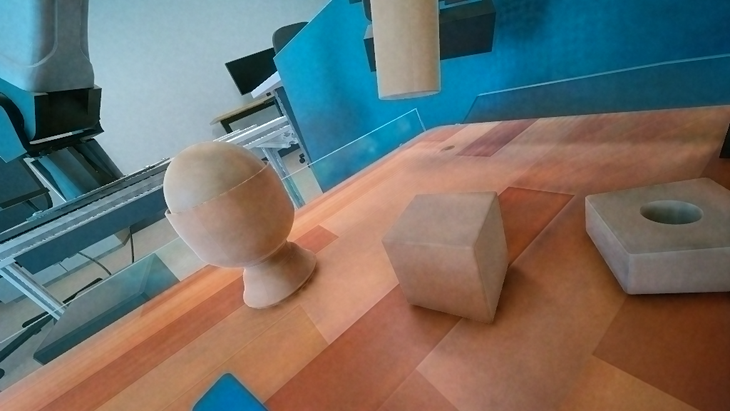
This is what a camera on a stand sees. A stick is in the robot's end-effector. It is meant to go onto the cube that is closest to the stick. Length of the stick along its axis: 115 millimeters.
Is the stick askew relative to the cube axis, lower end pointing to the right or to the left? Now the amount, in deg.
Left, 14°
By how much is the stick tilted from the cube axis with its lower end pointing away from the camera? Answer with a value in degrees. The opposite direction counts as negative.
-12
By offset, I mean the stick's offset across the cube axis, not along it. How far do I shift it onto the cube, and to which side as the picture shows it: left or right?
1.6 mm to the left
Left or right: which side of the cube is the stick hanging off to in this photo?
right
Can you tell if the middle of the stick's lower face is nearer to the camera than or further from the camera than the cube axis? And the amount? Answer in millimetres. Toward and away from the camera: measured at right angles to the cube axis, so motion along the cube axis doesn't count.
Nearer, 2.0 mm
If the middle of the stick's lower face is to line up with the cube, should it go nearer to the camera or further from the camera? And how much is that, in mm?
Further, 2.0 mm
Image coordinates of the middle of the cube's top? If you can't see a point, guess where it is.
(438, 215)
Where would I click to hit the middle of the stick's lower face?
(409, 96)
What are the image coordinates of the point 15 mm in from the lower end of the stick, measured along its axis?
(405, 28)
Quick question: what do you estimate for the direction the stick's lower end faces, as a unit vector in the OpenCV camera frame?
[0.10, 0.95, 0.29]
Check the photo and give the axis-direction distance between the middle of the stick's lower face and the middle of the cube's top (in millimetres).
37.5 mm
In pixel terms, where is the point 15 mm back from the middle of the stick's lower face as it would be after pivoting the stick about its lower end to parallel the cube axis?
(390, 30)
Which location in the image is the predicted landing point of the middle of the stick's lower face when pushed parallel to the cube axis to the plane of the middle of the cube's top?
(444, 217)
